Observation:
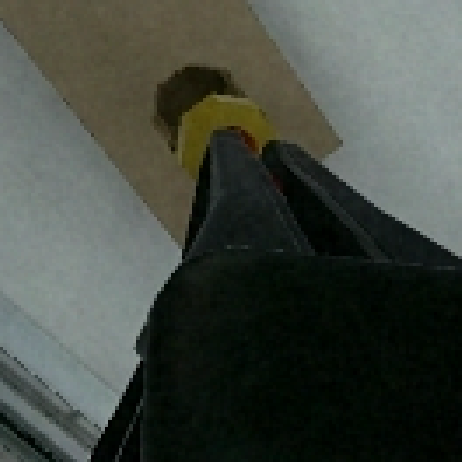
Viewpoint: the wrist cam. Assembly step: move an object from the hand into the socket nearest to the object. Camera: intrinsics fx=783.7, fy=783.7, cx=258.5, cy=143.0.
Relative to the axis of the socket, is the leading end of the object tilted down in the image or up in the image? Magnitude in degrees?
Unclear from this view: probably between 39 degrees up and 35 degrees down. I'd look again from closer, or from another side.

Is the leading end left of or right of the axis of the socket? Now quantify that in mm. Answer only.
1.4 mm right

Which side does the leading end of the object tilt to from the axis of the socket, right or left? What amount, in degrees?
Can't tell exactly from this view: probably between 35 degrees left and 39 degrees right. A closer look or another angle would help.

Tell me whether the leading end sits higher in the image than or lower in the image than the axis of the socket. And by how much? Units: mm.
1.4 mm lower

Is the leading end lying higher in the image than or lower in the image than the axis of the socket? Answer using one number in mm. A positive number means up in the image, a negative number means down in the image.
-1.4

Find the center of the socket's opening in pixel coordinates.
(200, 110)

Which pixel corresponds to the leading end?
(212, 126)

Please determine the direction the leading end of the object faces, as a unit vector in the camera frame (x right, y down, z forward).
[-0.20, -0.20, 0.96]

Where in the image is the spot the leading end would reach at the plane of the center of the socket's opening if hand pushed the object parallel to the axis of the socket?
(205, 115)
